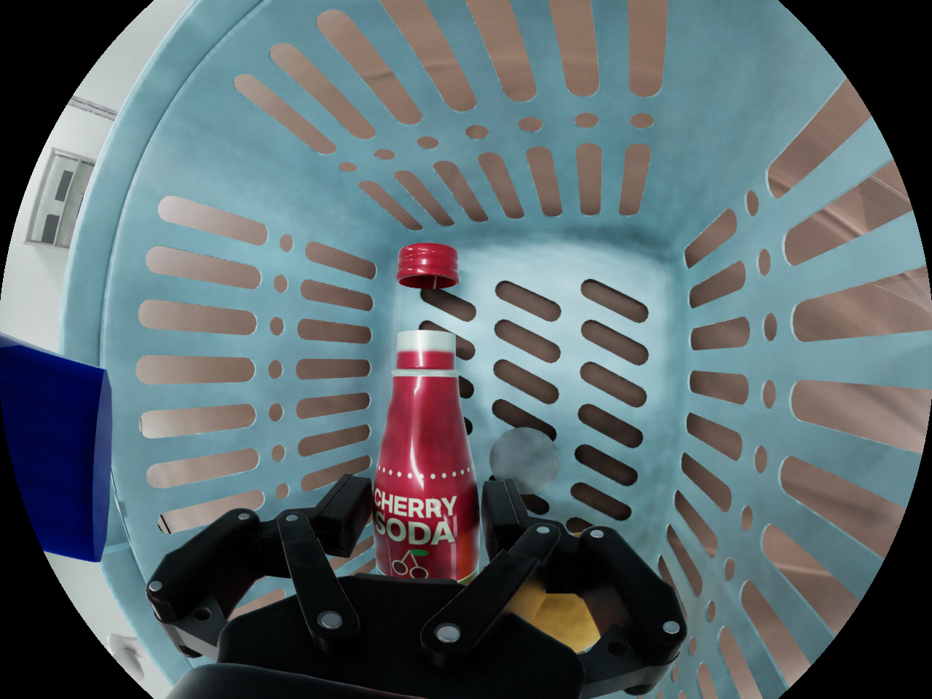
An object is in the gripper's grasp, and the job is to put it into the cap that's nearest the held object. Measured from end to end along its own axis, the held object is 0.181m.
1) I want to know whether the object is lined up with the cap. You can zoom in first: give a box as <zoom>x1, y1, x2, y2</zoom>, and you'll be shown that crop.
<zoom>240, 140, 640, 540</zoom>
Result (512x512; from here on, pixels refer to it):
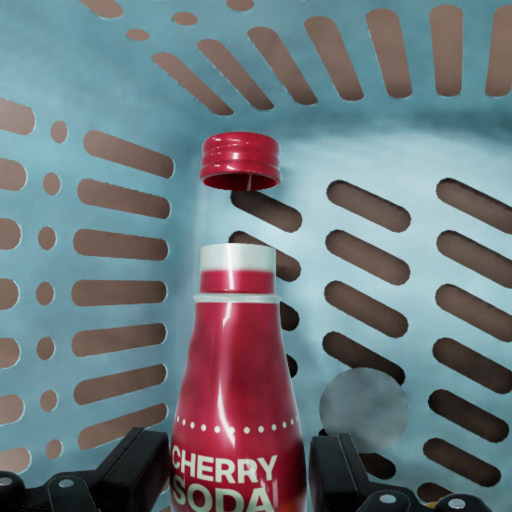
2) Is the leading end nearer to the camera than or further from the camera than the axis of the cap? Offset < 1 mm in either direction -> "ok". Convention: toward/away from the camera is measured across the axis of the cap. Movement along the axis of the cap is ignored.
nearer
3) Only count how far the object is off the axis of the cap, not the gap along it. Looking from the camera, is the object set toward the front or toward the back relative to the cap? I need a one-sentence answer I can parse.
It is set toward the front.
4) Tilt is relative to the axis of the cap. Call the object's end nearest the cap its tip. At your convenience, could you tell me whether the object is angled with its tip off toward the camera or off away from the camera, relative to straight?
Away
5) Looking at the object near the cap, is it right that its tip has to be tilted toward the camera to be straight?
Yes
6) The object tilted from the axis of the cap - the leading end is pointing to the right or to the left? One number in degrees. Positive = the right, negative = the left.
1
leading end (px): [238, 249]
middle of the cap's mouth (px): [240, 182]
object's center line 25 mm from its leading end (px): [237, 315]
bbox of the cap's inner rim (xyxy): [203, 173, 277, 190]
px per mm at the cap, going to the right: 2.5
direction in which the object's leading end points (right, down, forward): [0.01, -0.99, 0.11]
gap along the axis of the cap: 27 mm
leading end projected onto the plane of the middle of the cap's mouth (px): [239, 180]
